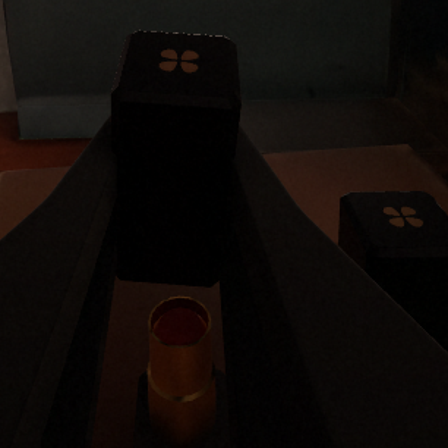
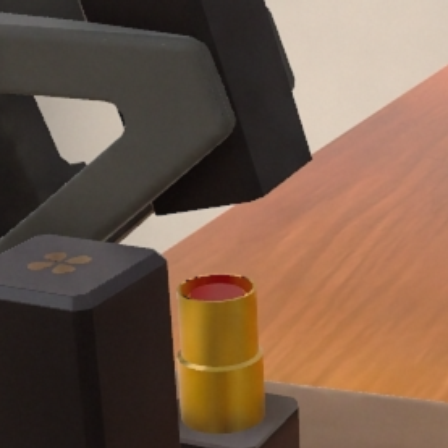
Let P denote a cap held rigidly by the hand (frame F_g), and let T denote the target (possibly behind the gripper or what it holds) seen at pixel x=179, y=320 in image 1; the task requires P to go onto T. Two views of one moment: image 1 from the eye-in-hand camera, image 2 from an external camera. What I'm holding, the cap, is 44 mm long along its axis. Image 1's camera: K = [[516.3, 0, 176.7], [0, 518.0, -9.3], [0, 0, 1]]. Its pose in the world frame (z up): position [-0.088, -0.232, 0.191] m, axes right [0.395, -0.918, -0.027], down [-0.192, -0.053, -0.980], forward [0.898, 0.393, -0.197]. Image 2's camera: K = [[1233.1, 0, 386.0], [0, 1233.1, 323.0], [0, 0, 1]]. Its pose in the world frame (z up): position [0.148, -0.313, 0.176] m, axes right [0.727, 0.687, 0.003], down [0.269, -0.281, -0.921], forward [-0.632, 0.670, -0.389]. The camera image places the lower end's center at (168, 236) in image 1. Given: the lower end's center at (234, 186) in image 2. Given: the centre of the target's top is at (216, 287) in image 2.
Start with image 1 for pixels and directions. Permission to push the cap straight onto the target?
Not yet. Tilt the cap's top 4° to the left and 15° further from the camera, pivoting on its lower end. Move the cap 0.17 cm to the right and 0.33 cm nearer to the camera. Then push it straight on.
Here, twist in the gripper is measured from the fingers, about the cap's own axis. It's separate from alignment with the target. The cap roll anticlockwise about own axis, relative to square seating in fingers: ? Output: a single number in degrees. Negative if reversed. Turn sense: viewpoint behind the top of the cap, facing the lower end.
-2
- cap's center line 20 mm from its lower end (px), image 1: (173, 165)
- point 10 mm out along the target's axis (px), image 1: (178, 278)
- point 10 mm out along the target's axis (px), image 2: (213, 230)
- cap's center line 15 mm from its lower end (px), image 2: (204, 96)
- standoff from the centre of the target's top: 1.73 cm
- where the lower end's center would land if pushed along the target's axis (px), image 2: (239, 286)
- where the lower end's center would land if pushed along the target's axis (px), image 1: (171, 308)
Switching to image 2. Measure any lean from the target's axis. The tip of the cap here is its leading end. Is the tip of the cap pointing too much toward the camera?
Yes
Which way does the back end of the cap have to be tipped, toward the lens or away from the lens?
Toward the lens
